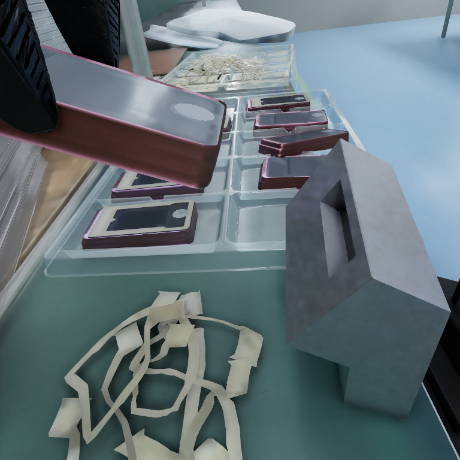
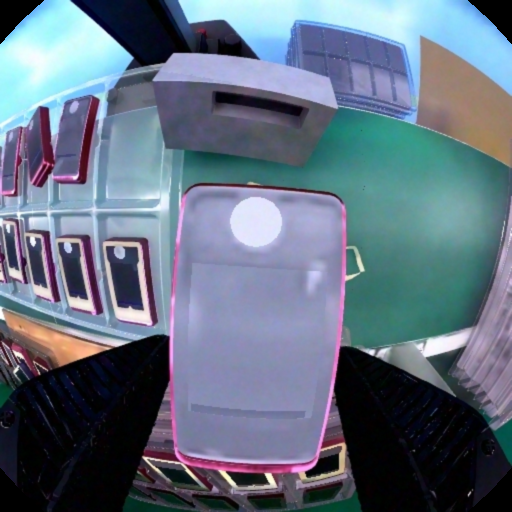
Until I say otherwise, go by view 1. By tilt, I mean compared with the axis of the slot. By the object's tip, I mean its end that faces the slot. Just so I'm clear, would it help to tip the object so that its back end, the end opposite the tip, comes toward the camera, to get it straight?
Yes

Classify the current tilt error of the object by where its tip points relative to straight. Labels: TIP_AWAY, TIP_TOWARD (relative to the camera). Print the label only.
TIP_TOWARD

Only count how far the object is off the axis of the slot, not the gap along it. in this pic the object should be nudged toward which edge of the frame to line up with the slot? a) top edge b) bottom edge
b

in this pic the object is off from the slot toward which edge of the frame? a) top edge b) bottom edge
a

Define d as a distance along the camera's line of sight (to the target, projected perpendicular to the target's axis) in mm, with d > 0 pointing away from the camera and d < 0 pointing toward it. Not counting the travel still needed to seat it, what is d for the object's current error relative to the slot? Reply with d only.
-11

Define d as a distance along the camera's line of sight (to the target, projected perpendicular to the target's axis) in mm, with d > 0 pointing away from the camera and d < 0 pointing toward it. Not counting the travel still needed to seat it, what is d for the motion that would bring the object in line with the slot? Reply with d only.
11

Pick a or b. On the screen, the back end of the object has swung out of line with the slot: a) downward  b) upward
a
